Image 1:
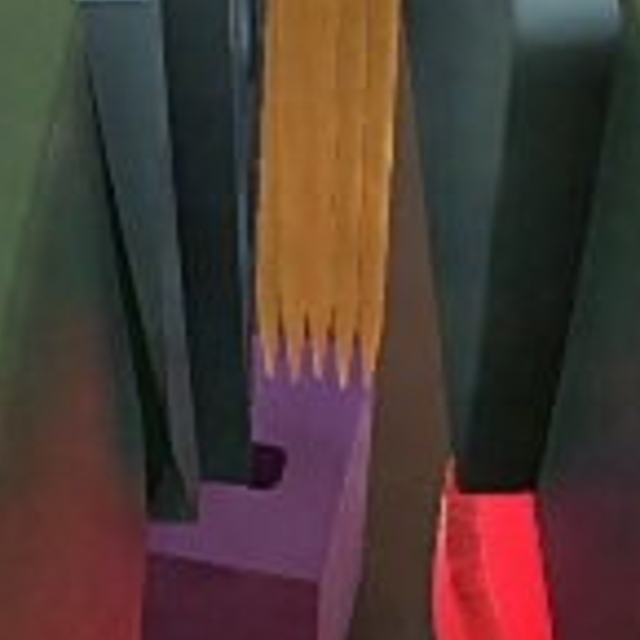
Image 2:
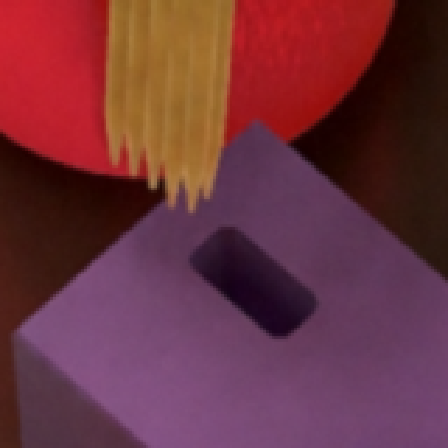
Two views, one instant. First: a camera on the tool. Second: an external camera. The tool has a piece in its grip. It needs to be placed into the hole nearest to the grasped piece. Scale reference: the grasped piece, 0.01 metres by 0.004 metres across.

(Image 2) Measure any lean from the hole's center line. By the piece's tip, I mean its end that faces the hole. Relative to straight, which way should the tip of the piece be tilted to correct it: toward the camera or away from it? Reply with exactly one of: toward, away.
away
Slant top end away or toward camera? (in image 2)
toward
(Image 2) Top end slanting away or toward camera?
away
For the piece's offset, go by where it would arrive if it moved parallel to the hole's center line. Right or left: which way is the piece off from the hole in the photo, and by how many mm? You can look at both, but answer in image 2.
Left, 7.7 mm
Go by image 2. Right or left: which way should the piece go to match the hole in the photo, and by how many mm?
Right, 7.7 mm
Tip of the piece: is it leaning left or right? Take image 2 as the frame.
Left.
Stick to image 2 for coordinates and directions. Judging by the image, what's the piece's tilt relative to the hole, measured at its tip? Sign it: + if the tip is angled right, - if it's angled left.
-3°
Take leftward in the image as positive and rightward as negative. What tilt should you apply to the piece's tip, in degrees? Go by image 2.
-3°
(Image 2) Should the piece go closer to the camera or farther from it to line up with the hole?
Closer
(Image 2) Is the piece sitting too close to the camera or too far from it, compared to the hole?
Too far
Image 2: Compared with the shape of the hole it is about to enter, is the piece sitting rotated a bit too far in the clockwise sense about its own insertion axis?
No
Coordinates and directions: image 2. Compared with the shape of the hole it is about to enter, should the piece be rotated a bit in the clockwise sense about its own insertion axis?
Yes
